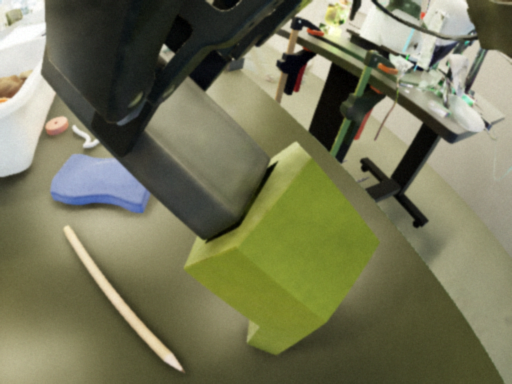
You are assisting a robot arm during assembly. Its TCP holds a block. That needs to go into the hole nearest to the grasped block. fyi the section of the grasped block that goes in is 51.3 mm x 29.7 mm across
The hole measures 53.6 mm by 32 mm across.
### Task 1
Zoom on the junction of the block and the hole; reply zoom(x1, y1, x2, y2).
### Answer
zoom(100, 110, 350, 360)
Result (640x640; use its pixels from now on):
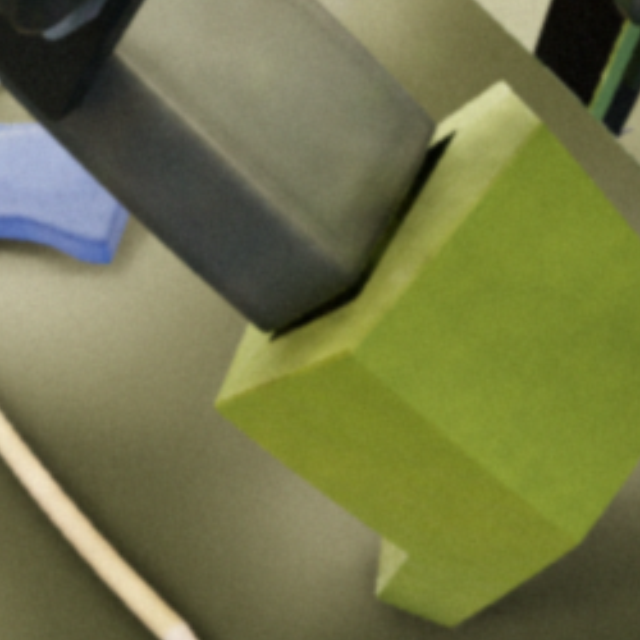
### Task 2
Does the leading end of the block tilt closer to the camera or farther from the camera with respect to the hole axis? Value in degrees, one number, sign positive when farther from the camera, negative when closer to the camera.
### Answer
+1
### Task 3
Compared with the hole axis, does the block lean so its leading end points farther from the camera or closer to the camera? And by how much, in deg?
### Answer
farther, 1°
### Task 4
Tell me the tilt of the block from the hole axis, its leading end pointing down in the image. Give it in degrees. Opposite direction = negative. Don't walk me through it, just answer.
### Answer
-1
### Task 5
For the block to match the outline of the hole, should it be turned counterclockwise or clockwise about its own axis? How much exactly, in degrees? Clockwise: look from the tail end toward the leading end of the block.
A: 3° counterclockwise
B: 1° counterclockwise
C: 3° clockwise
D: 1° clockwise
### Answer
C
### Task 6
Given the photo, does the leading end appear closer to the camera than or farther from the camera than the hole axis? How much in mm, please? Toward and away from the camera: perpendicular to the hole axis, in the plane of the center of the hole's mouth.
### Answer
Unclear from this view: somewhere between 12.0 mm closer and 1.0 mm closer. A closer look or another angle would help.
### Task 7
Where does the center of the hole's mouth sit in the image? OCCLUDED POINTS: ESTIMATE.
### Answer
[366, 231]
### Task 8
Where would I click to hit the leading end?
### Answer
[360, 228]
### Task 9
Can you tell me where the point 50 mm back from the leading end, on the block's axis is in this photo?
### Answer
[177, 51]
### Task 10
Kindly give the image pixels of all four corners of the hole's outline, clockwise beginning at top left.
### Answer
[371, 187], [459, 126], [358, 298], [264, 346]
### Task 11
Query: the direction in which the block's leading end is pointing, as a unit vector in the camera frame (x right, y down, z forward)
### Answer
[0.69, 0.68, 0.25]
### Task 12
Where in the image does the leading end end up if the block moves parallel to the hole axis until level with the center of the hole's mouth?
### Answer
[367, 235]
